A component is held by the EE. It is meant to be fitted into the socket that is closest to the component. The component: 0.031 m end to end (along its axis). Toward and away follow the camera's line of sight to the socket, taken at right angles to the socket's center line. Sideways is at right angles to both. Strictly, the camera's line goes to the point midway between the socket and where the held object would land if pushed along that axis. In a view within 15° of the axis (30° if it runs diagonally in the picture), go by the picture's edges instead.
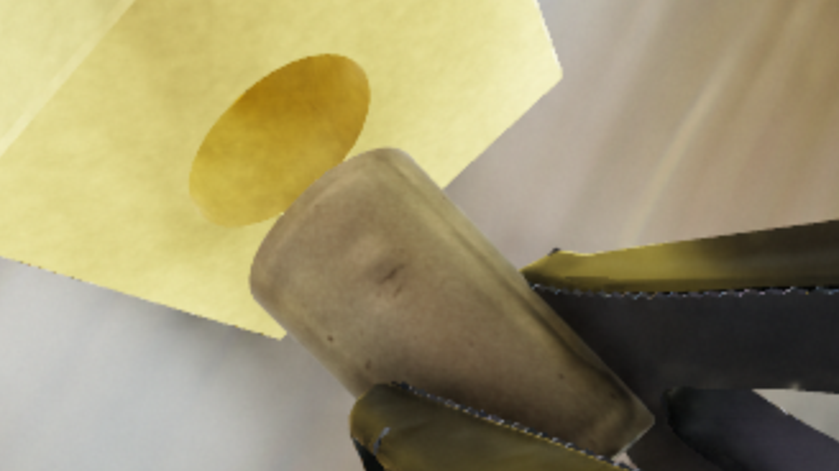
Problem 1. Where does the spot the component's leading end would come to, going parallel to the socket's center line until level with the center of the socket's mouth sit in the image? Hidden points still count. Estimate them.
[264, 153]
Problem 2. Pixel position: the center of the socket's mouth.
[282, 147]
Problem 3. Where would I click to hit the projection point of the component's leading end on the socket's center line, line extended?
[350, 222]
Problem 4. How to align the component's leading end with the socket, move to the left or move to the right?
right
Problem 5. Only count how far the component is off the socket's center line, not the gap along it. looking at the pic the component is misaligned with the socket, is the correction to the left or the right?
to the right
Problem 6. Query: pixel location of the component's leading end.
[331, 230]
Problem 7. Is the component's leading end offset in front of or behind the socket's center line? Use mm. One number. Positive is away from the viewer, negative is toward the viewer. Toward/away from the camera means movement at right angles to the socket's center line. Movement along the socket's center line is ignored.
-1.6
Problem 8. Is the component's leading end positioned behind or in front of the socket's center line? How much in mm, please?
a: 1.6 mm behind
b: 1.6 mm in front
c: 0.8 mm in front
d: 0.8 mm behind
b
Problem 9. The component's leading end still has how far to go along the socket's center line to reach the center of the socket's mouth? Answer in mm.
12.4 mm
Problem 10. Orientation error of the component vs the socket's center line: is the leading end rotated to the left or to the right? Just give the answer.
left
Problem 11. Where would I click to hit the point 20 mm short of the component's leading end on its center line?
[480, 380]
